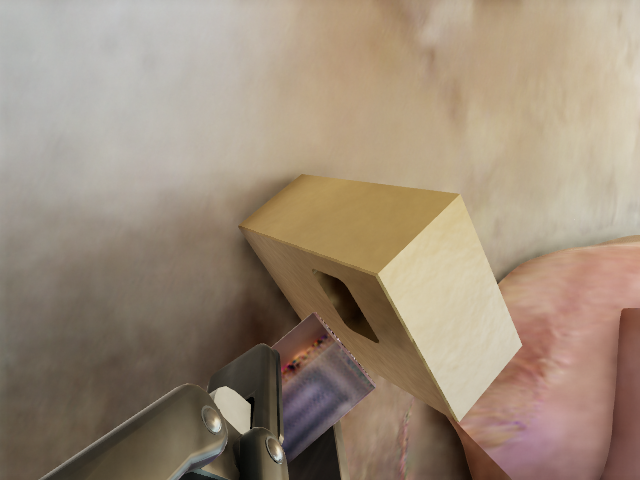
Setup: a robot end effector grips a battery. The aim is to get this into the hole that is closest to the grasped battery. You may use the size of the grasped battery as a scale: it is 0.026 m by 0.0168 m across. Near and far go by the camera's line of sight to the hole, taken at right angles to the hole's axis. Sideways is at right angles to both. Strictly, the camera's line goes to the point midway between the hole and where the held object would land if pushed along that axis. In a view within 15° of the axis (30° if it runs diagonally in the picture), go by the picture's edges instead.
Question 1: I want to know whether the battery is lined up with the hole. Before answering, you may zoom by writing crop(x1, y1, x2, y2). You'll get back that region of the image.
crop(250, 210, 460, 420)
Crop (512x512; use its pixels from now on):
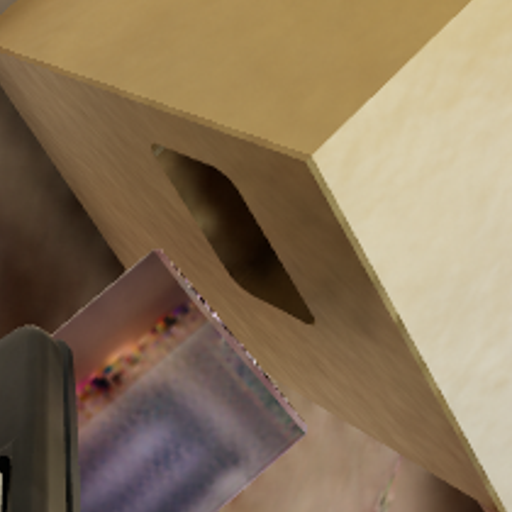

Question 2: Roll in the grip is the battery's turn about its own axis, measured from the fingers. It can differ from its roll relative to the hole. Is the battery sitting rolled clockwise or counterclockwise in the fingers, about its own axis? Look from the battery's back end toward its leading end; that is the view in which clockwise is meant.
Clockwise

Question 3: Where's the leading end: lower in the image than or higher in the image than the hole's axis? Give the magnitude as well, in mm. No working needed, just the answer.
Lower, 8.9 mm

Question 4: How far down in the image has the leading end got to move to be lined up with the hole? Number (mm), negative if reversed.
-8.9

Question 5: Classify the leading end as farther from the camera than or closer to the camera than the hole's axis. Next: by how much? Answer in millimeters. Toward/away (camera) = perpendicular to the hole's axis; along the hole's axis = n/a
Closer, 0.7 mm

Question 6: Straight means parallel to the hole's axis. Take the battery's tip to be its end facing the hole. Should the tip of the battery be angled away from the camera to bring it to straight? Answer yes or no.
yes

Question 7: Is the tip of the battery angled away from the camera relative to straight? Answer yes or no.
no

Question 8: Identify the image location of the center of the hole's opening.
(232, 234)

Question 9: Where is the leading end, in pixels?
(233, 337)

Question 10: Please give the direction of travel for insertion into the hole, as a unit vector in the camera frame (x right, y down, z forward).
[0.70, -0.62, 0.34]

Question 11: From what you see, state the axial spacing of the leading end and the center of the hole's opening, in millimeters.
9.1 mm

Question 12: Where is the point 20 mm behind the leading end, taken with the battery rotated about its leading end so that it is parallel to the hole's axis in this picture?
(114, 457)

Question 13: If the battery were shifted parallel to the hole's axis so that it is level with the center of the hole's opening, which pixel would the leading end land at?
(284, 285)

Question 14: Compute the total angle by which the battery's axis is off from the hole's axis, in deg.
16 deg
